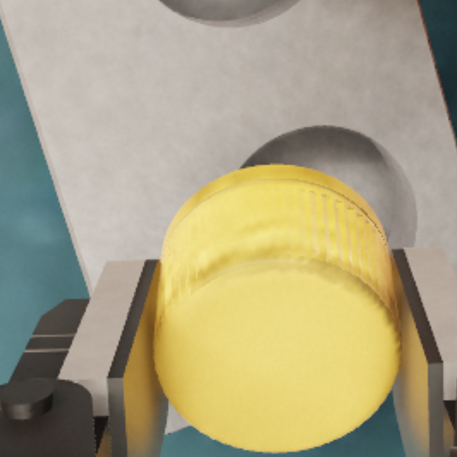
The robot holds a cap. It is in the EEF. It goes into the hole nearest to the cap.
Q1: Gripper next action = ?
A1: Swing the cap's back end 10 degrees right and 18 degrees up in the image, pivoting on its leading end. Shift the cap 13.5 mm right and 3.7 mm down in the image. Then guide it straight in.
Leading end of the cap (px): (275,263)
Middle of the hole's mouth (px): (319,226)
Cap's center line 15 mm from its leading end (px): (277,334)
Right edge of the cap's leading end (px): (387,267)
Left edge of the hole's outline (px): (217,232)
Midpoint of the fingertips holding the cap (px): (278,344)
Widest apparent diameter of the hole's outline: 206 px
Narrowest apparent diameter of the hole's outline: 193 px
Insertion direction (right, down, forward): [-0.22, -0.09, 0.97]
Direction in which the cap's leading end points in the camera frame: [-0.04, -0.40, 0.92]
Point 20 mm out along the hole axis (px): (351,261)
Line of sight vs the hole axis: 20 degrees
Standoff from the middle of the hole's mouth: 30.6 mm
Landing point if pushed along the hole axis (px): (237,208)
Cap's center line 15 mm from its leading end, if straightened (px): (299,298)
